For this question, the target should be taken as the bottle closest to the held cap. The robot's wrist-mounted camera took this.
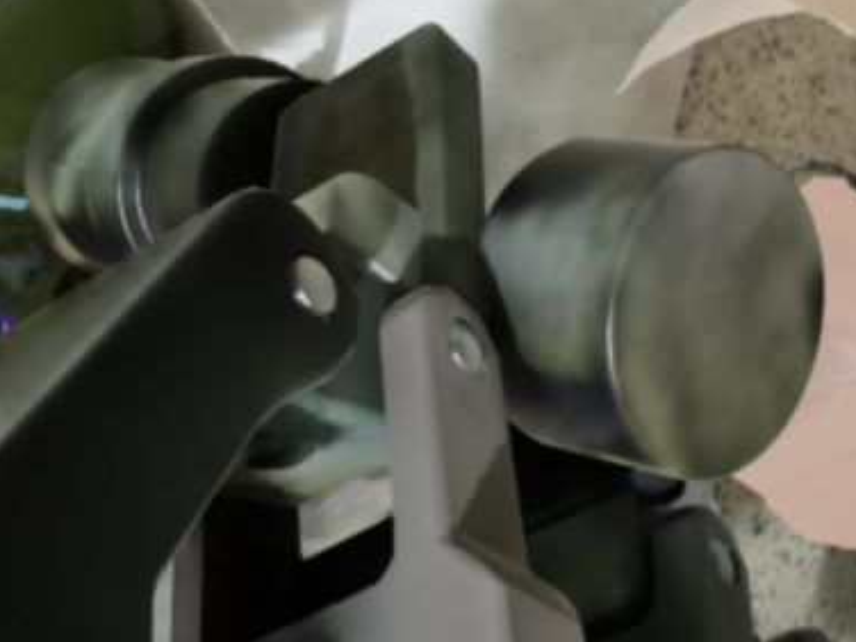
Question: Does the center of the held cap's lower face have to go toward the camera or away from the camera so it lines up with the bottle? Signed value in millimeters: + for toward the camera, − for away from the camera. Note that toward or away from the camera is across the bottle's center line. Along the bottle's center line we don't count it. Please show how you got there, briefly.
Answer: Leading end at x=576, y=288, bottle at x=306, y=190
Gap along the axis ≈ 34.4 mm
Pushed straight on, it lands at x=406, y=257
Its miss has a component of 110.2 px away from the camera
Scale that way ≈ 8.0 px/mm
Offset = 110.2 / 8.0 = 13.8 mm
=> 13.8
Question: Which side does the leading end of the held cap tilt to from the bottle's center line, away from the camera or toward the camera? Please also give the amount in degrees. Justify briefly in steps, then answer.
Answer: Leading end at x=576, y=288
10 mm back along its center line: x=652, y=301
If it were straight, that would be at x=638, y=300
The difference has a component of 15.8 px away from the camera
At about 8.55 px/mm, that's 15.8 / 8.55 = 1.8 mm
Its back end leans asin(1.8 / 10) = 10° that way, so its leading end points toward the camera
=> toward, 10°
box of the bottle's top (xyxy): [198, 78, 405, 303]
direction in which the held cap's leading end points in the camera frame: [-0.72, -0.03, 0.69]
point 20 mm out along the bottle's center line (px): x=392, y=201
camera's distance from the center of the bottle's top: 18.3 cm
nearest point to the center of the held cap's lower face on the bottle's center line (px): x=466, y=210
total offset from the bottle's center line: 14.9 mm
